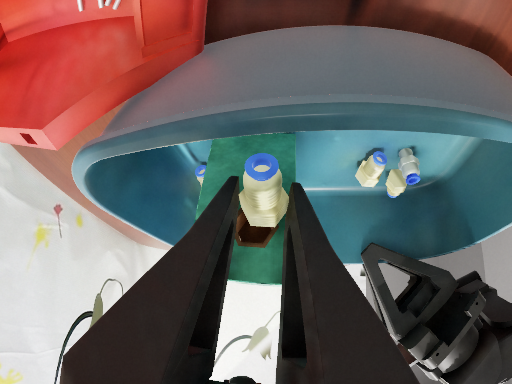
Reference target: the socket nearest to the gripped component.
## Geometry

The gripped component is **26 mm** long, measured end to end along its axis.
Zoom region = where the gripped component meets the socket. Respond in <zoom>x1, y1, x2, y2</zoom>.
<zoom>220, 160, 360, 300</zoom>
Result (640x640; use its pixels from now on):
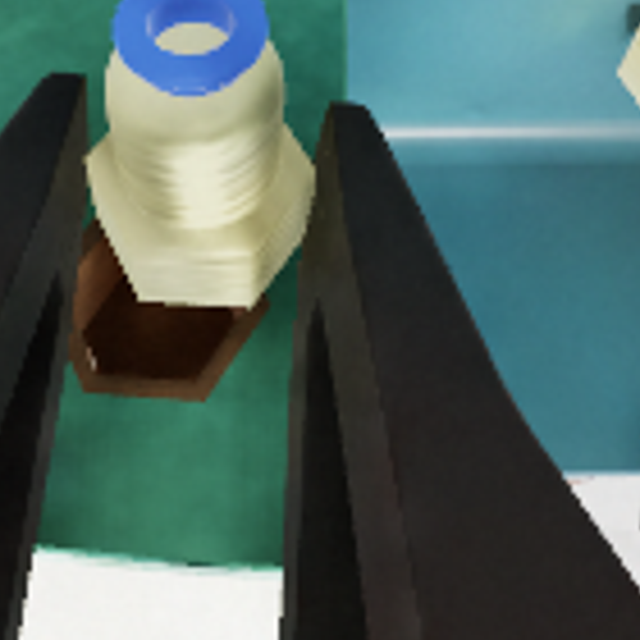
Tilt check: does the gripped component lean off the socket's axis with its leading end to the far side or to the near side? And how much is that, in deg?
Near side, 10°
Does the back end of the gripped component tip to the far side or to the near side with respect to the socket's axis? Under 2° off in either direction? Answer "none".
Far side
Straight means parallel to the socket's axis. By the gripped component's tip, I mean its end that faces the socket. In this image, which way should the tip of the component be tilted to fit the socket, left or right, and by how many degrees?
Right, 2 degrees
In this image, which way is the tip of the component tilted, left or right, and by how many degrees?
Left, 2 degrees
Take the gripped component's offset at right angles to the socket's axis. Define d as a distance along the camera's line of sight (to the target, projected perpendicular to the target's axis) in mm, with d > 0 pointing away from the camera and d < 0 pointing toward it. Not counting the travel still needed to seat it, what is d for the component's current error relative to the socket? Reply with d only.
-1
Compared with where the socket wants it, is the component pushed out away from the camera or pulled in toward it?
Pulled in
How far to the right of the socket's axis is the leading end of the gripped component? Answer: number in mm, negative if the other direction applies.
6
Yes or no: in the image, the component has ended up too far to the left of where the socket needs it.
No
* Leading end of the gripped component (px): x=203, y=224
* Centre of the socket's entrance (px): x=153, y=297
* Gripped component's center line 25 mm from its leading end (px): x=190, y=27
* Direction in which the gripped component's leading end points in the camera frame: [0.07, 0.60, 0.80]
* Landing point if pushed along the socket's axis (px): x=210, y=297
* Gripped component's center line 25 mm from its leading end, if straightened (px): x=189, y=79
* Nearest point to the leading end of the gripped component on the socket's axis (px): x=135, y=225
